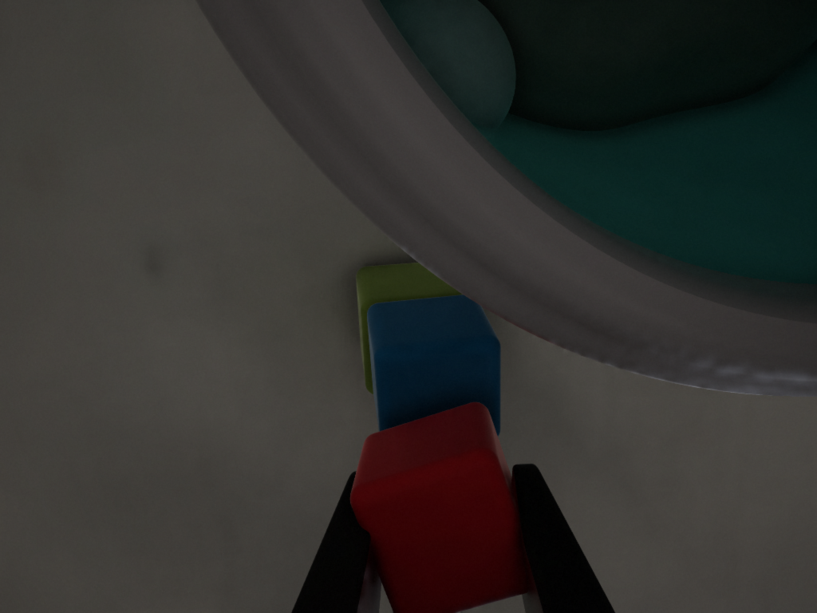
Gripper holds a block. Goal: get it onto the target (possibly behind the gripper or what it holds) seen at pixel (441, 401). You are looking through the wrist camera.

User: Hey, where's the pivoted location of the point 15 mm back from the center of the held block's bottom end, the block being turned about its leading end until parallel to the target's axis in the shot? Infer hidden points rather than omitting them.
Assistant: (457, 527)
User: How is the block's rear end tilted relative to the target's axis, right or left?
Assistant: left
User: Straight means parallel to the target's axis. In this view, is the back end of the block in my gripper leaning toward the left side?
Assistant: Yes
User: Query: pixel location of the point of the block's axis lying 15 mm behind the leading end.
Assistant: (444, 512)
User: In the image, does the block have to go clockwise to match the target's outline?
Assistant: Yes.
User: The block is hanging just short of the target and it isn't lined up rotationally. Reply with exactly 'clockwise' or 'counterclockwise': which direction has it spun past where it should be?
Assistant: counterclockwise
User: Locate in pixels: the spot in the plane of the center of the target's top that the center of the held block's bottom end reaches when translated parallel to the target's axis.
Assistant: (433, 433)
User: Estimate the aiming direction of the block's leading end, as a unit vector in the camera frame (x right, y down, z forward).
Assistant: [0.04, -0.21, 0.98]
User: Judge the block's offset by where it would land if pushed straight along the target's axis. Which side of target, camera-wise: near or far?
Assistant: Far.
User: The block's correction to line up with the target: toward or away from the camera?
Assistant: Toward
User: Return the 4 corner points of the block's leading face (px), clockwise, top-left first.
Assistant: (362, 434), (482, 396), (523, 514), (406, 548)
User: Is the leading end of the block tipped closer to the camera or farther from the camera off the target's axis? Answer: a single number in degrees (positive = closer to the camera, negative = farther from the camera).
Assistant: -14
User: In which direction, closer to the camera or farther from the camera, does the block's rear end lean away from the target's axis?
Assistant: closer
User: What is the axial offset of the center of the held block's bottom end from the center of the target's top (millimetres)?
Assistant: 14.0
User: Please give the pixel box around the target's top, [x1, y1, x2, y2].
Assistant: [377, 343, 501, 456]
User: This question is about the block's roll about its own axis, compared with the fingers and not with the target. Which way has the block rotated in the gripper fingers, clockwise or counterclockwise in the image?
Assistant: Counterclockwise
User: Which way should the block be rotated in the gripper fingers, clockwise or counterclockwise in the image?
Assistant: Clockwise
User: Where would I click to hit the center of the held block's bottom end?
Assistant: (443, 474)
